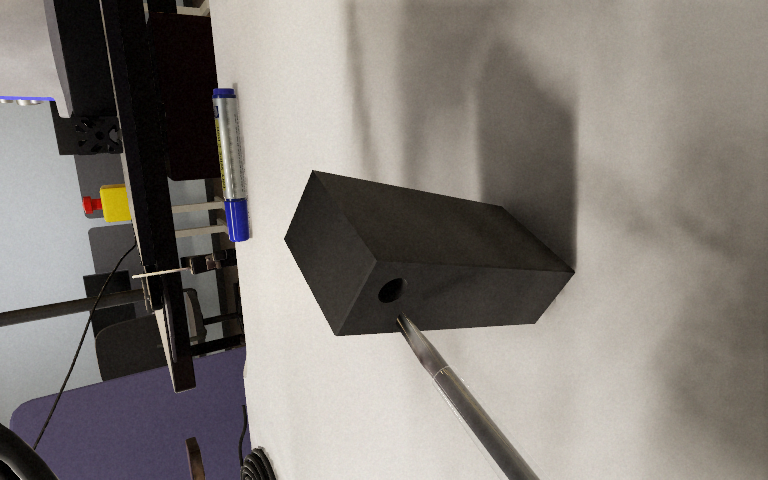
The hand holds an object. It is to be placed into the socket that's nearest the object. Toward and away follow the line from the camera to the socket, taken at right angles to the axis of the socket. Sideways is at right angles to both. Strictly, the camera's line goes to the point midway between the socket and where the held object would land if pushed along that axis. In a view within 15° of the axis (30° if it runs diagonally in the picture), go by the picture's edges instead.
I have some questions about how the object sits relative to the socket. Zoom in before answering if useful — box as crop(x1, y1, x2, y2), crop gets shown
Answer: crop(300, 250, 520, 470)
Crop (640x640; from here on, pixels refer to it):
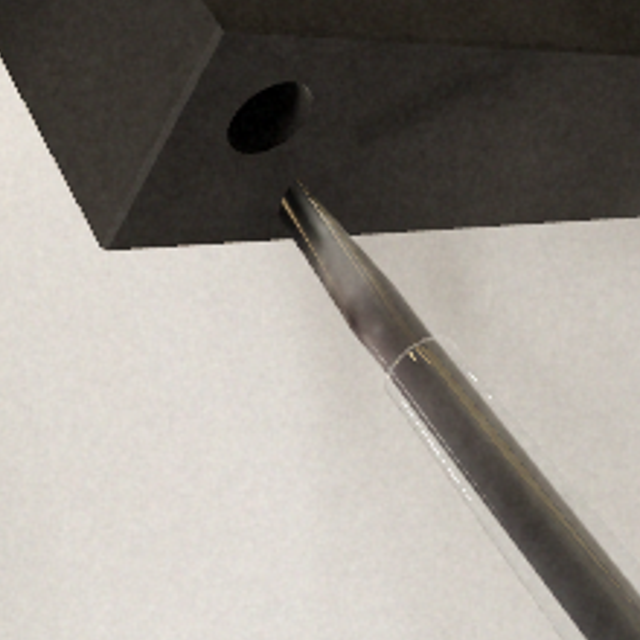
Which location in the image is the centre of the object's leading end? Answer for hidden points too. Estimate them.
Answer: (287, 197)
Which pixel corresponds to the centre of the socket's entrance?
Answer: (270, 118)
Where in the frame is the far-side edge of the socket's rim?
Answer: (285, 141)
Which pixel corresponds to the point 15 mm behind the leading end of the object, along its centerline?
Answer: (428, 379)
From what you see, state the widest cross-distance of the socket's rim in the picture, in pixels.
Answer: 96
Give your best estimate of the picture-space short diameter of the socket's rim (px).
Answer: 55
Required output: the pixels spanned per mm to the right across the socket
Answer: 16.3
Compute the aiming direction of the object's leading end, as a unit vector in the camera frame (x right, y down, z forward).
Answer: [-0.50, -0.57, 0.65]
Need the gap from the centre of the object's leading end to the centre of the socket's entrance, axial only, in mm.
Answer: 2
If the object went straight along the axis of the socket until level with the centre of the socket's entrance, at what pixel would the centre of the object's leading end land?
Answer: (270, 172)
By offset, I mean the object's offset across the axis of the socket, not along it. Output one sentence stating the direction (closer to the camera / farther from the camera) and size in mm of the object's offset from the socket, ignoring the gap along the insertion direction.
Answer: The object is 5 mm farther from the camera.
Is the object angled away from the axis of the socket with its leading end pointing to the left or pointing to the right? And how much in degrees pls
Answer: 3.3° left
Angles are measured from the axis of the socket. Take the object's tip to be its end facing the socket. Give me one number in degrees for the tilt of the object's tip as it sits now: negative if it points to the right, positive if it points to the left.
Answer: +3.3°
